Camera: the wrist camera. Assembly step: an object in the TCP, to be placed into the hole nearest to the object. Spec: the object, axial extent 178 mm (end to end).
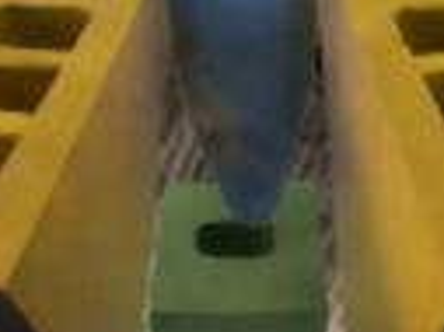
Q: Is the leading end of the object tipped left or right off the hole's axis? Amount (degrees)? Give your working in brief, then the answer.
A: Leading end at (253, 222)
30 mm back along its center line: (245, 74)
If it were straight, that would be at (249, 83)
The difference has a component of 3.8 px left
At about 7.49 px/mm, that's 3.8 / 7.49 = 0.5 mm
Its back end leans asin(0.5 / 30) = 1° that way, so its leading end points right
=> 1 degree right

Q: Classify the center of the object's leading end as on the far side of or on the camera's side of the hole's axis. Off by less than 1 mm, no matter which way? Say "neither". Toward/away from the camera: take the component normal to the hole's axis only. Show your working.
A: Leading end at (253, 222), hole at (236, 239)
Gap along the axis ≈ 7.5 mm
Pushed straight in, it lands at (254, 249)
Its miss has a component of 11.4 px towards the camera
Scale that way ≈ 4.49 px/mm
Offset = 11.4 / 4.49 = 2.5 mm
=> camera's side

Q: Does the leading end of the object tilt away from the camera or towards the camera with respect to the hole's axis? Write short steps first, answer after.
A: Leading end at (253, 222)
30 mm back along its center line: (245, 74)
If it were straight, that would be at (249, 83)
The difference has a component of 9.4 px away from the camera
At about 4.56 px/mm, that's 9.4 / 4.56 = 2.1 mm
Its back end leans asin(2.1 / 30) = 4° that way, so its leading end points towards the camera
=> towards
